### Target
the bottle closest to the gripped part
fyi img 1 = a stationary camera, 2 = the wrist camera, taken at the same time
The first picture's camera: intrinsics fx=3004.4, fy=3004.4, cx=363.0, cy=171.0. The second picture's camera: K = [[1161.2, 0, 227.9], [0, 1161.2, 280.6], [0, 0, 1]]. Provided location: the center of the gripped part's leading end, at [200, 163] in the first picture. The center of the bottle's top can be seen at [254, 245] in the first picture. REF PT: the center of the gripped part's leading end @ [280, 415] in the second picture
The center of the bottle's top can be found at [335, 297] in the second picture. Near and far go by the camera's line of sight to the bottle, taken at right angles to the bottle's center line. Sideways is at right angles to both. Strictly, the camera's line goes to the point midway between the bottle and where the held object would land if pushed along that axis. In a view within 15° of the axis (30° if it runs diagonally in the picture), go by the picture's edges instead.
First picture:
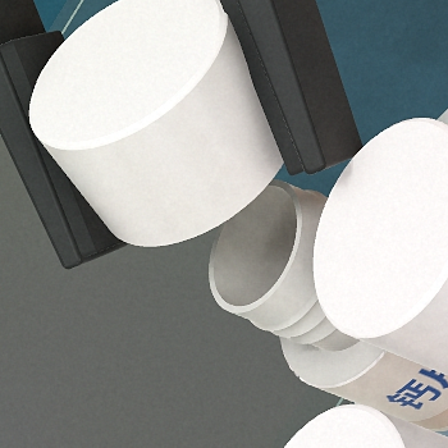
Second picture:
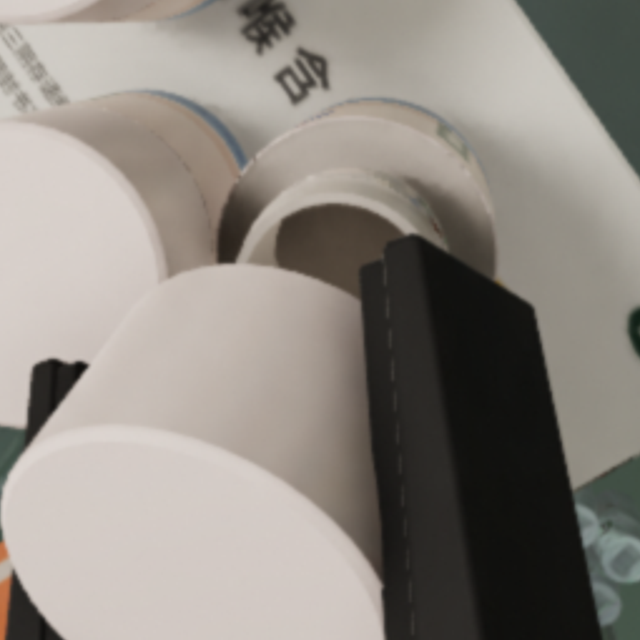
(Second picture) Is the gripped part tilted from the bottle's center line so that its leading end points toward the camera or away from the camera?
toward
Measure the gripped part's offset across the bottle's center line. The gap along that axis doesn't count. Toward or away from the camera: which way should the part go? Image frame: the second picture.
Toward the camera
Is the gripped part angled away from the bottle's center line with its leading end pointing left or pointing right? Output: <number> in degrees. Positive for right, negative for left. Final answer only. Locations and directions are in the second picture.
2
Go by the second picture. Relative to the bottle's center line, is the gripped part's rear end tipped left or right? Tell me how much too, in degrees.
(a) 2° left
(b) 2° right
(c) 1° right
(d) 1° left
a
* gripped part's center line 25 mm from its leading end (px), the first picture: [129, 67]
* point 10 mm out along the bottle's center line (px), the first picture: [212, 227]
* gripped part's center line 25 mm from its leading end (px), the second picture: [191, 585]
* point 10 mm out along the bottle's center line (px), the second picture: [325, 318]
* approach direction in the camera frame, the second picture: [0.20, -0.22, 0.95]
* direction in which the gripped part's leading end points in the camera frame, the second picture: [0.37, -0.55, 0.75]
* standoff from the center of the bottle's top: 18.5 mm
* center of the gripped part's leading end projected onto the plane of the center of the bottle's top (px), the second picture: [303, 366]
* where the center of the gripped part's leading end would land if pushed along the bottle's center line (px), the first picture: [277, 196]
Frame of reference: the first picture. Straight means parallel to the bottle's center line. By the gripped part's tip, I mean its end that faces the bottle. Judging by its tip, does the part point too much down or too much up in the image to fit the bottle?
down
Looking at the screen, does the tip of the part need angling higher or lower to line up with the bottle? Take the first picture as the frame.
Higher
